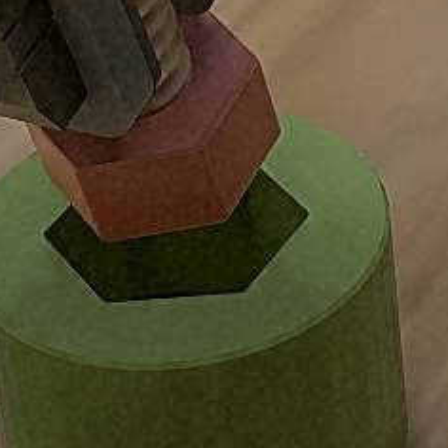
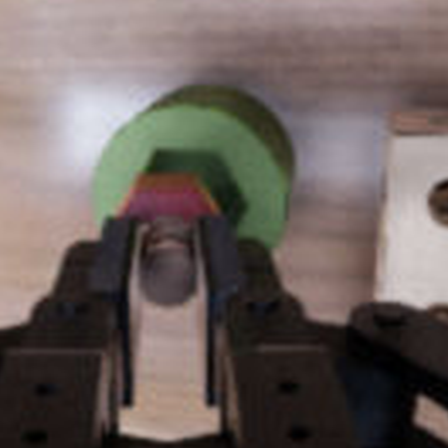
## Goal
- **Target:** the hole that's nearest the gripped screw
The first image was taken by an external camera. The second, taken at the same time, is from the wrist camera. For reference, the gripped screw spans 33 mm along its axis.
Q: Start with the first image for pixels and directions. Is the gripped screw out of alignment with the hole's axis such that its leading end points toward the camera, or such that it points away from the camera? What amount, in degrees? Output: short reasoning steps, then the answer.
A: If it were straight, the gripped screw would be seen about 54° from end-on
It's seen about 45° from end-on
Its tail end leans 54 - 45 = 9° toward the camera, so its leading end points away from the camera
Answer: away, 9°
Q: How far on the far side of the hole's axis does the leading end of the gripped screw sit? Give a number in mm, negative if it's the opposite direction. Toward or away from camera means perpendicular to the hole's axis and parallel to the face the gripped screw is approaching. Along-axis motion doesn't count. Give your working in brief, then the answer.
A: The first image: leading end at [164, 156], hole at [175, 224]
The second image: leading end at [167, 221], hole at [186, 203]
Let g be the gap along the axis, d the offset away from the first image's camera, and s the offset to the right in the first image
s ≈ -0.1 mm
In the first image it looks 7.4 mm out along the axis: 0.79 g + 0.61 d = 7.4
In the second image it looks 5.7 mm out along the axis: 0.36 g + 0.87 d - 0.34 s = 5.7
Solving: g = 6.4 mm, d = 3.9 mm
Answer: 3.9
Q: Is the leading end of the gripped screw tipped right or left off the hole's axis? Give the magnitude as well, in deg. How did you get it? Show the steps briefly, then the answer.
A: Leading end at [164, 156]
10 mm back along its center line: [141, 93]
If it were straight, that would be at [153, 80]
The difference has a component of 13.6 px left
At about 9.54 px/mm, that's 13.6 / 9.54 = 1.4 mm
Its tail end leans asin(1.4 / 10) = 8° that way, so its leading end points right
Answer: right, 8°
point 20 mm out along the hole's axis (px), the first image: [153, 71]
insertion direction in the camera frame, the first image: [0.10, 0.82, 0.56]
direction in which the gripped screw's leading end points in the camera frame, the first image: [0.22, 0.69, 0.69]
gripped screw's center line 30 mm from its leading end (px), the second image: [167, 274]
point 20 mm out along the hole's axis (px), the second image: [167, 232]
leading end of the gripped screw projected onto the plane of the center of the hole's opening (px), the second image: [173, 212]
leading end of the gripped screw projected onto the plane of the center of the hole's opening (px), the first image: [171, 202]
